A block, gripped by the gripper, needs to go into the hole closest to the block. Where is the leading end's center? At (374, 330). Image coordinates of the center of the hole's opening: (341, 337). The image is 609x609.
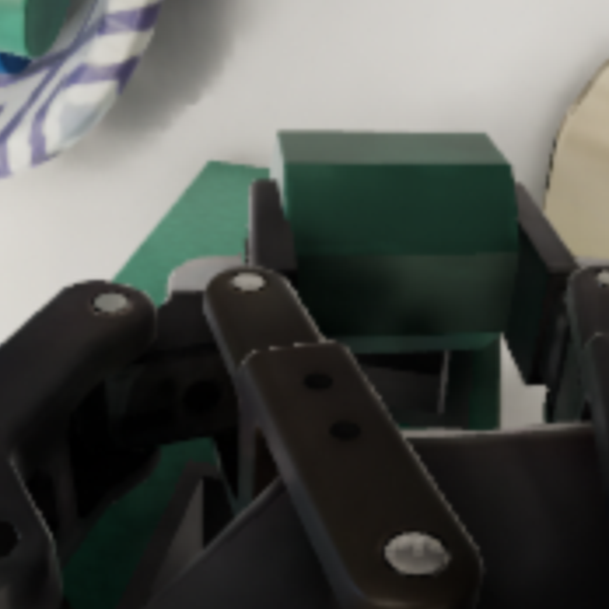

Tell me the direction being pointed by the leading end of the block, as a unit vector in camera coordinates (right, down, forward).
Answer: [-0.05, 0.95, 0.32]

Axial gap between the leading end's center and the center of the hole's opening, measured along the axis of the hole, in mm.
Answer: 1.2 mm

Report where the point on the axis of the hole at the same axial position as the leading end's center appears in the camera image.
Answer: (342, 332)

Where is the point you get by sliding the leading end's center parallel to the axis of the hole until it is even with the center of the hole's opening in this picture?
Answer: (373, 335)

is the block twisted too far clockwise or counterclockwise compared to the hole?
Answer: counterclockwise

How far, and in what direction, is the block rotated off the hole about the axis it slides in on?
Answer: 17 degrees counterclockwise

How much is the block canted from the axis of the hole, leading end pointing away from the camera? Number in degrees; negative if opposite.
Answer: 1

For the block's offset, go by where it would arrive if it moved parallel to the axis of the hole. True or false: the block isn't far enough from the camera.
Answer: False

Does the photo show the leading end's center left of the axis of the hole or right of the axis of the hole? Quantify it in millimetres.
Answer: right, 6.2 mm

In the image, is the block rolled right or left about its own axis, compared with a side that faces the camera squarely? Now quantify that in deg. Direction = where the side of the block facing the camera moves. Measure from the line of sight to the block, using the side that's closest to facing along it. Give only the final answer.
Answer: right, 13°
